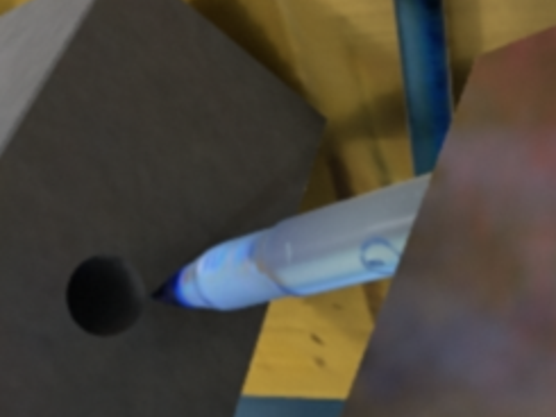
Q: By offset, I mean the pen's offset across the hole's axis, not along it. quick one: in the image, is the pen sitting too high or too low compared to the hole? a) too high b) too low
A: b
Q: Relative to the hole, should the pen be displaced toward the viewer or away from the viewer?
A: Toward the viewer
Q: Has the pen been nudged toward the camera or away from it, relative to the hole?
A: Away from it
